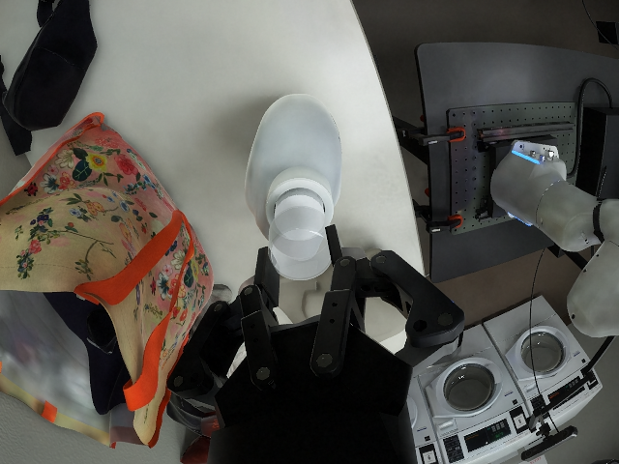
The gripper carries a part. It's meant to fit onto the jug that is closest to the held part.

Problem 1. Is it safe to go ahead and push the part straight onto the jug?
No. Swing the part's back end 3 degrees to the near side, pivoting on its leading end. Then slide it straight on.
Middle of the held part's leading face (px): (300, 233)
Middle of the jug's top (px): (299, 218)
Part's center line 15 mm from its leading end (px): (300, 246)
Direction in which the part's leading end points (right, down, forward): [-0.05, -0.55, 0.83]
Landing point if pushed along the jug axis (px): (299, 218)
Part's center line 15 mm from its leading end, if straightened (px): (300, 245)
